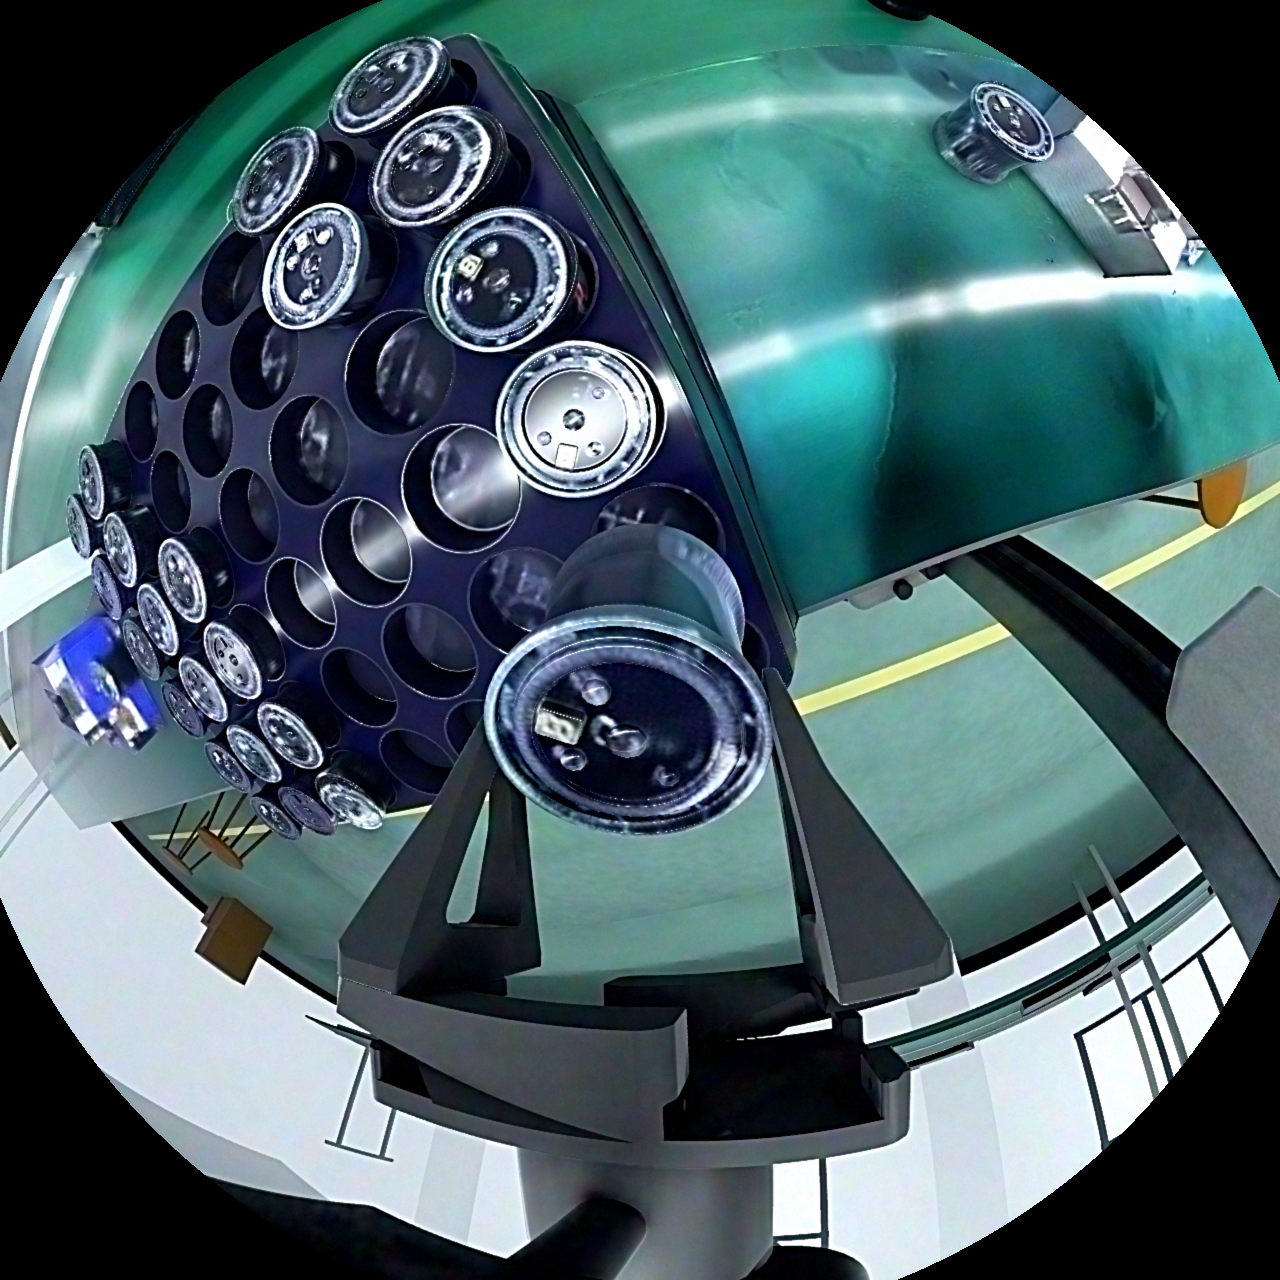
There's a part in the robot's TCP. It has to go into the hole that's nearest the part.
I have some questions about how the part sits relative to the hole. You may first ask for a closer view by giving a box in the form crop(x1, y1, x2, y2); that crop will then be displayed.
crop(430, 370, 870, 810)
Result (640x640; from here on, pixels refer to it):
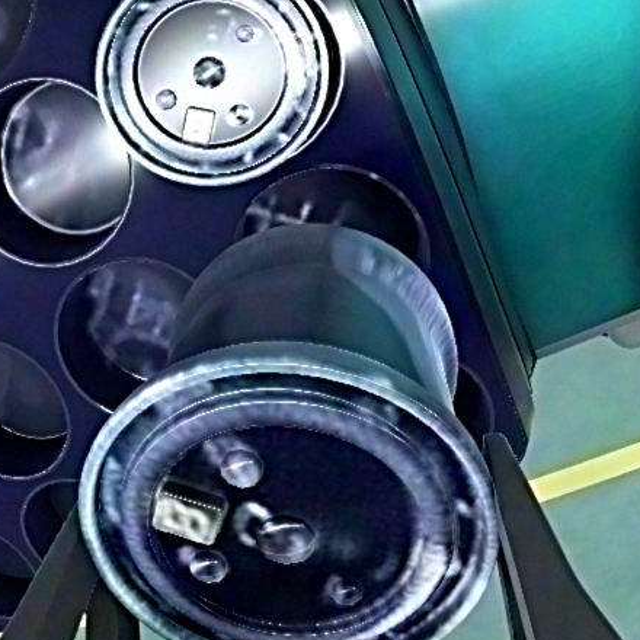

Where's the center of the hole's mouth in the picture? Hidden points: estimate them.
[327, 263]

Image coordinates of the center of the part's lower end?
[313, 355]

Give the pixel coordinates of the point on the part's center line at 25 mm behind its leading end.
[306, 406]

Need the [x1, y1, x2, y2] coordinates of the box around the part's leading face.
[178, 221, 452, 468]

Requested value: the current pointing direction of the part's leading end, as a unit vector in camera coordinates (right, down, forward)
[0.08, -0.50, 0.86]

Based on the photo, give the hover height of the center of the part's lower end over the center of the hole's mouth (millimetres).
87.1

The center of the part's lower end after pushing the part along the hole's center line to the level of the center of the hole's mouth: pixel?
[327, 249]

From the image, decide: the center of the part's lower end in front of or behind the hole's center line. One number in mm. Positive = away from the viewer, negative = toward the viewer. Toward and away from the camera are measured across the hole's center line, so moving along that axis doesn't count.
-5.4

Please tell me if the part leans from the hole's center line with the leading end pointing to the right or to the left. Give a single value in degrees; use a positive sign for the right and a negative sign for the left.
1
